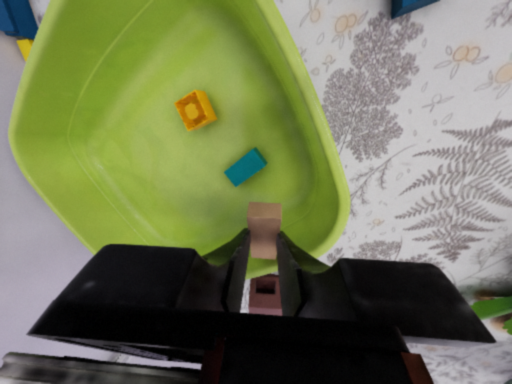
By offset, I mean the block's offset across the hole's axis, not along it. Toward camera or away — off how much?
5.3 mm away from the camera.
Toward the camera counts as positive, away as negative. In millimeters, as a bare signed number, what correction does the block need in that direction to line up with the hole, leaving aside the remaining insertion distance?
5.3
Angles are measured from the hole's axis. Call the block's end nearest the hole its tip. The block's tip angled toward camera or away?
away
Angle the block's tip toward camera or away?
toward
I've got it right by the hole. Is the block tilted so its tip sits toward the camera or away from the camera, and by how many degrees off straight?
Tip away from the camera, 7°
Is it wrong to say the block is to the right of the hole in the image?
Yes
